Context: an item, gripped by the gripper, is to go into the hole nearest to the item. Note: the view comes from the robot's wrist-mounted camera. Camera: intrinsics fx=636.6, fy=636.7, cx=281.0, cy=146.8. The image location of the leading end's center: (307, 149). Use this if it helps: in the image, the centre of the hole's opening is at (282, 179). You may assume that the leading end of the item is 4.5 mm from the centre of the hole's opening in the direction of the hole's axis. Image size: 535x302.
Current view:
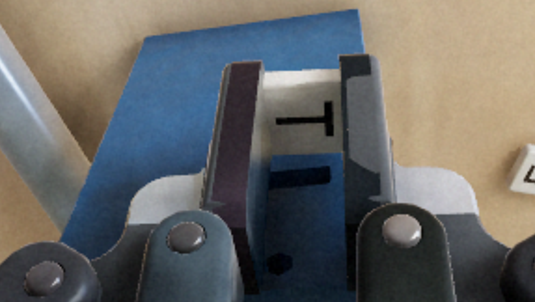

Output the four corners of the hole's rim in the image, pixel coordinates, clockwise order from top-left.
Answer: (236, 175), (330, 165), (331, 183), (233, 193)
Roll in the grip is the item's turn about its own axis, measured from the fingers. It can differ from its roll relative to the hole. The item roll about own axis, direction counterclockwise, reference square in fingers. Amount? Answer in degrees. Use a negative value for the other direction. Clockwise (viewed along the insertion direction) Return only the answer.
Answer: 0.4
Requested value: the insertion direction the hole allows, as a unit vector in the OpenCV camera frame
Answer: [0.16, 0.78, 0.60]
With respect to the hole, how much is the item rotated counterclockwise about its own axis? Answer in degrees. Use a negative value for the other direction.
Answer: -0.8
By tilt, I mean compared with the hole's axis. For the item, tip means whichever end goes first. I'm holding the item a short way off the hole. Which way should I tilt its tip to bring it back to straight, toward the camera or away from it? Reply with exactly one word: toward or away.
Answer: toward
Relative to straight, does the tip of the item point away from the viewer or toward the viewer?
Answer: away
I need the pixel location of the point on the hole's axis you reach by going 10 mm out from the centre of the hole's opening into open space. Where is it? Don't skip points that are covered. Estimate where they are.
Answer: (274, 141)
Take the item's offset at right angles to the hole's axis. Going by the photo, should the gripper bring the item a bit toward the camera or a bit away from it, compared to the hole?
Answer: A bit toward the camera, 2.8 mm.
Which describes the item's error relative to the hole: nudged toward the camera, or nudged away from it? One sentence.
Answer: It's nudged away from the camera.
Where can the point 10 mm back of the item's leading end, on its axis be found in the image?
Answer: (304, 112)
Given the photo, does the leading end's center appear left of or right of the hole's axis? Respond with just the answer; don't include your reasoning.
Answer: right
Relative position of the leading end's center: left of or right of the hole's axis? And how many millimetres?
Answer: 6.3 mm right
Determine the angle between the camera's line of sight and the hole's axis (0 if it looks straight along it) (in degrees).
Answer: 50.2
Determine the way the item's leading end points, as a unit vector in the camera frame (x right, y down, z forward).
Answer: [0.08, 0.73, 0.68]
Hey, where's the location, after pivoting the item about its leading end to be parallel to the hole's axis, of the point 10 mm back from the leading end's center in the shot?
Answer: (300, 110)
